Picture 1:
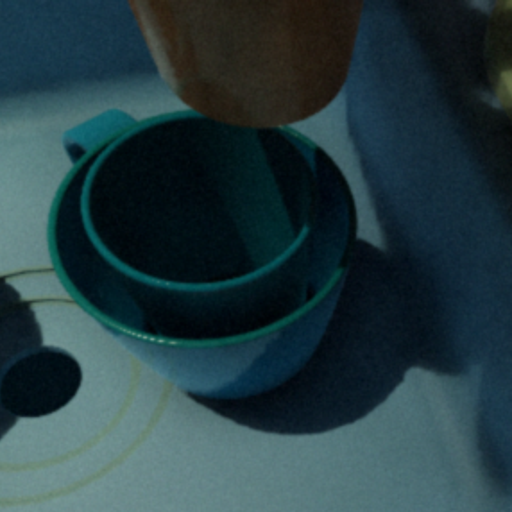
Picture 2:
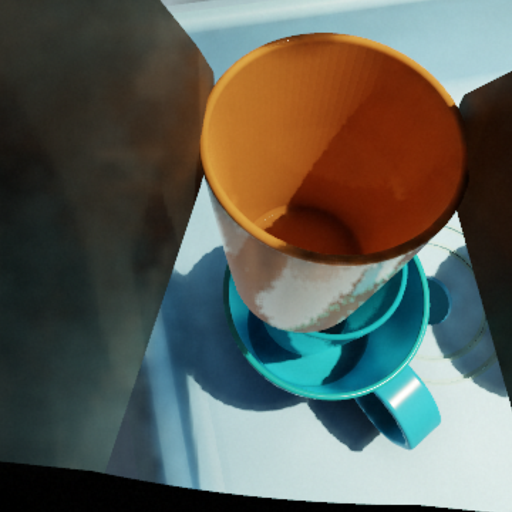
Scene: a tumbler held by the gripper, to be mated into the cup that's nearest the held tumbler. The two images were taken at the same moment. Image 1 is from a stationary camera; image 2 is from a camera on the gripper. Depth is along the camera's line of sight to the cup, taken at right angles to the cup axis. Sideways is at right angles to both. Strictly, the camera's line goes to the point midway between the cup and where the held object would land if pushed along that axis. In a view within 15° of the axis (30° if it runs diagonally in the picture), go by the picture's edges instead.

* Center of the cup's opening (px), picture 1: [203, 193]
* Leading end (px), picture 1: [255, 57]
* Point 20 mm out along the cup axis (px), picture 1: [184, 115]
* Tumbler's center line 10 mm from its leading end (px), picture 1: [250, 9]
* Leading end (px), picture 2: [299, 267]
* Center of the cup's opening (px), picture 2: [331, 261]
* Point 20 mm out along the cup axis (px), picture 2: [345, 235]
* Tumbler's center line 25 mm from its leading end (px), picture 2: [313, 217]
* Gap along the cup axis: 23.6 mm
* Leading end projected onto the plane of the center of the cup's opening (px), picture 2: [288, 295]
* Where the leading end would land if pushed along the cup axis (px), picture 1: [267, 153]

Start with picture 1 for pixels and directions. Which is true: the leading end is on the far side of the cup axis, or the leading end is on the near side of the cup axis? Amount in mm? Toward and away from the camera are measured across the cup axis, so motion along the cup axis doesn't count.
7.9 mm to the far side

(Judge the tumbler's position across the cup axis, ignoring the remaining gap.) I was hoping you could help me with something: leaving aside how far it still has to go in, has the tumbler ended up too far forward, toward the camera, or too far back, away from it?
back

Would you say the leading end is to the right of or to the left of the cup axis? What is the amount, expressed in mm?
12.5 mm right

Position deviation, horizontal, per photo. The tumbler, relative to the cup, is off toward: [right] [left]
Right

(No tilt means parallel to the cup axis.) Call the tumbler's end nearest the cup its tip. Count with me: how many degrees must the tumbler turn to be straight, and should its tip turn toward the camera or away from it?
4.0 degrees, toward the camera.

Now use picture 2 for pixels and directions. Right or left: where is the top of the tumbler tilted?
left

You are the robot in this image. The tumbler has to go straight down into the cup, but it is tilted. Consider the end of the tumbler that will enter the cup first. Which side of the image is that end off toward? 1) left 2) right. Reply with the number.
2
